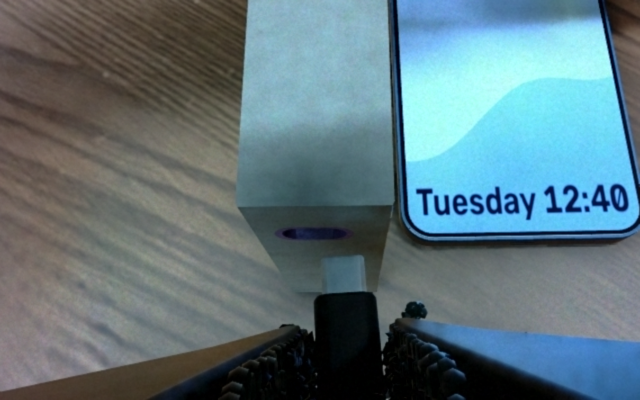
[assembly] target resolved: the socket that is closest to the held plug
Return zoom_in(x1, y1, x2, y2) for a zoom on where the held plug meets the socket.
zoom_in(240, 130, 510, 400)
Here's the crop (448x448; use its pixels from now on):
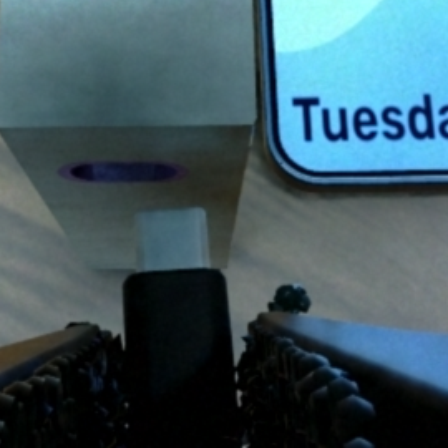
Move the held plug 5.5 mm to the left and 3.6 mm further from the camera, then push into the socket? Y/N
No. Swing the held plug's back end 3° to the left and 6° further from the camera, pivoting on its leading end. Then make that move, and guide it straight in.
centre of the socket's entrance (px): (123, 172)
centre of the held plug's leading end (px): (169, 211)
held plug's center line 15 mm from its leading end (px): (178, 342)
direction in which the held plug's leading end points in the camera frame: [-0.05, -0.91, 0.42]
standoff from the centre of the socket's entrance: 5.7 mm
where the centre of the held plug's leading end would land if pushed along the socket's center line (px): (169, 164)
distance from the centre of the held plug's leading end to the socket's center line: 6.5 mm
